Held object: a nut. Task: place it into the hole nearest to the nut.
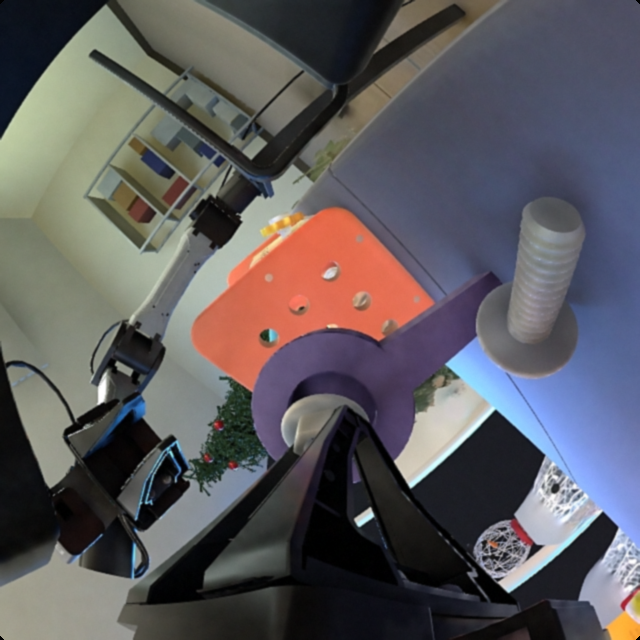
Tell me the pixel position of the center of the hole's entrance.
(331, 415)

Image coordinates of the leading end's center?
(325, 427)

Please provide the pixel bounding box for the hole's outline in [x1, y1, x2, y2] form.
[286, 371, 376, 454]

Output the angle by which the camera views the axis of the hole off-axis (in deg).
21°

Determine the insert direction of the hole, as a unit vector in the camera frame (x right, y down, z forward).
[0.13, -0.04, 0.99]

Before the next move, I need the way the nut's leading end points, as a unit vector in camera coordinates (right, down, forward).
[0.03, -0.37, 0.93]

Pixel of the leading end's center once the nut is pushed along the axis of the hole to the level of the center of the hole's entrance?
(328, 419)

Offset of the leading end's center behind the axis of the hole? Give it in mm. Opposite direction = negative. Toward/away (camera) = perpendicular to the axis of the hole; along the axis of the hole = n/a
2.2

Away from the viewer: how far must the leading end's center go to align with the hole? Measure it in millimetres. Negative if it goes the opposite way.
-2.2

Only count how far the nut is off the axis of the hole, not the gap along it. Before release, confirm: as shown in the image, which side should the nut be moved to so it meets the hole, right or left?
Right

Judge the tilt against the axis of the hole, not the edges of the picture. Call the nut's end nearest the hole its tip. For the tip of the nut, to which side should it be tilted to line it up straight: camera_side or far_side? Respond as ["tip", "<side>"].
["tip", "far_side"]

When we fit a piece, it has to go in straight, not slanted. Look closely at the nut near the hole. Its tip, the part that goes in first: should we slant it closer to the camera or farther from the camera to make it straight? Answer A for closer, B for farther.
B

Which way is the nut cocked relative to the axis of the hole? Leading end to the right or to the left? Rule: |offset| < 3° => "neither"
left
